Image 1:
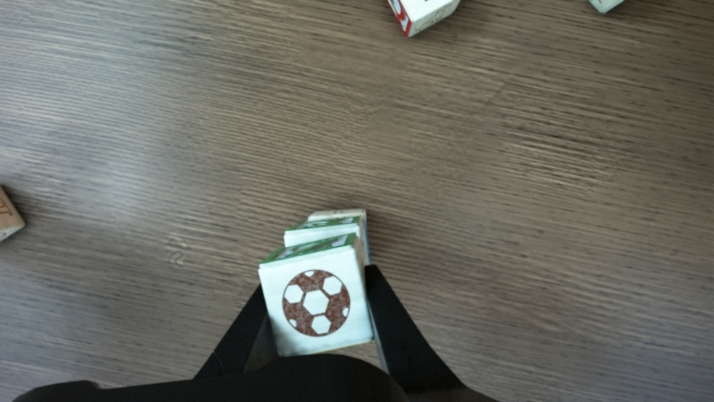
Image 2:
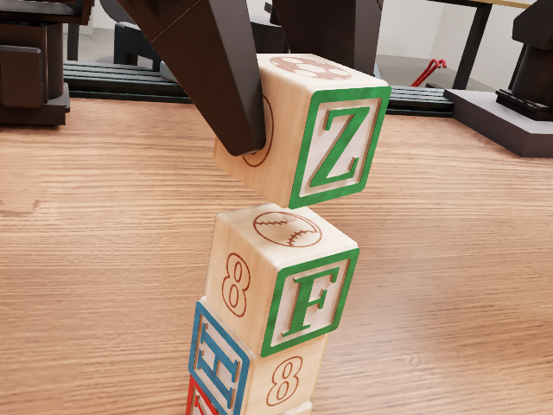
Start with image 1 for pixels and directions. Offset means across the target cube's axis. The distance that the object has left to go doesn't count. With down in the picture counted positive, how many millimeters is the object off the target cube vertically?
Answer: 3 mm

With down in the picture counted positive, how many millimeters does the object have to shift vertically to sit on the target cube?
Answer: -3 mm

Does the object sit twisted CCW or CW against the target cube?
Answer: It sits twisted 6° CCW.

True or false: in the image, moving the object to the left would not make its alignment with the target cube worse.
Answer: True

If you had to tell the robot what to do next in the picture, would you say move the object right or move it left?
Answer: I'd say move it left.

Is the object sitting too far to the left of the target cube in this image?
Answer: No

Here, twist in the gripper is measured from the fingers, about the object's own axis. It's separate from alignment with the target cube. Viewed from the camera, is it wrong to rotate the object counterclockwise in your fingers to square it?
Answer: Yes
